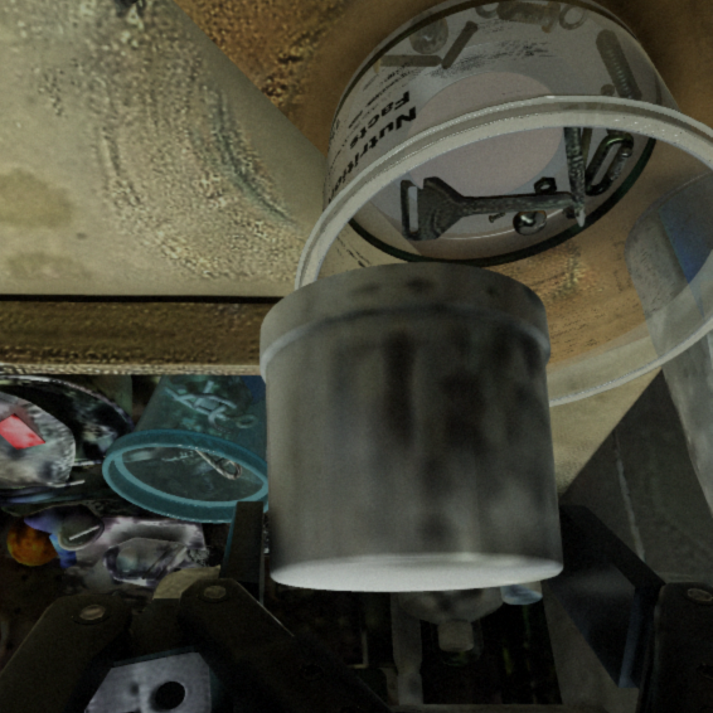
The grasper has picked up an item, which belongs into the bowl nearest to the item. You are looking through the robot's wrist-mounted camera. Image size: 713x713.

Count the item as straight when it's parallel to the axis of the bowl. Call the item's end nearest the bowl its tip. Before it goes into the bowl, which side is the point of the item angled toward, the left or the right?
It's angled toward the right.

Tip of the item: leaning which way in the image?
Right

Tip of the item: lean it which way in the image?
Left

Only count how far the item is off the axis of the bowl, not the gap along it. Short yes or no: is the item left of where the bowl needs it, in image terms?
Yes

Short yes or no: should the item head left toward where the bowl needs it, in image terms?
No

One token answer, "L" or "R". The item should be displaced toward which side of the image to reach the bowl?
R

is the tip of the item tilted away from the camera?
no

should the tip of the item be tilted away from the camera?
yes

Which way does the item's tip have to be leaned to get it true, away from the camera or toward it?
Away

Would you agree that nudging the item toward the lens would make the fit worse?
Yes
